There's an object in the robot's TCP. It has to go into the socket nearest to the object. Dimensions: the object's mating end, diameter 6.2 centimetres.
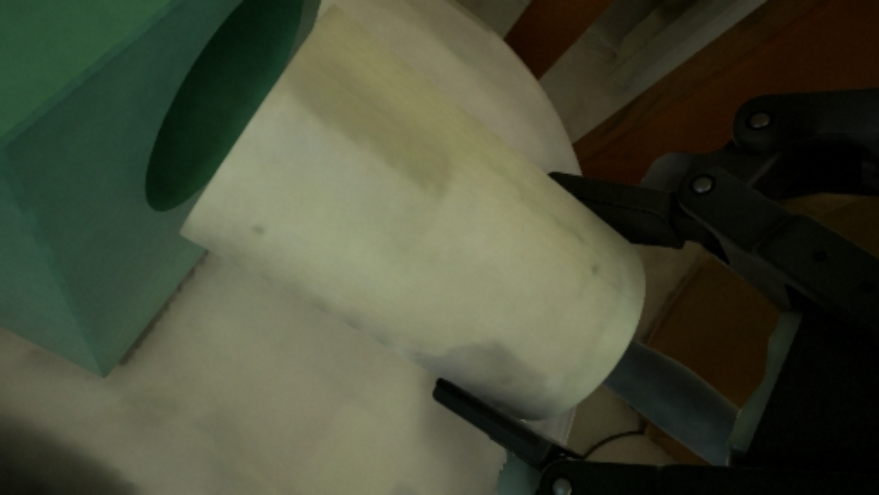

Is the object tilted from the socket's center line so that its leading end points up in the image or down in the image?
up
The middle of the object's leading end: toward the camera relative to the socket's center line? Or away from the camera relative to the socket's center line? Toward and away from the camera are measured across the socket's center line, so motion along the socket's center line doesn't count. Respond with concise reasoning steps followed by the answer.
Leading end at (255, 118), socket at (232, 98)
Gap along the axis ≈ 7.9 mm
Pushed straight in, it lands at (224, 98)
Its miss has a component of 6.5 px toward the camera
Scale that way ≈ 1.29 px/mm
Offset = 6.5 / 1.29 = 5.0 mm
Final answer: toward
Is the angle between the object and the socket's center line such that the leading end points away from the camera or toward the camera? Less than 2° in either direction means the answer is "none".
toward
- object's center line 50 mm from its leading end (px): (425, 233)
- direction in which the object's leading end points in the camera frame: [-0.77, -0.52, -0.37]
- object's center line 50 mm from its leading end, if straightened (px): (438, 232)
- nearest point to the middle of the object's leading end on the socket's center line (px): (262, 117)
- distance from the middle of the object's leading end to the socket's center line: 5.1 mm
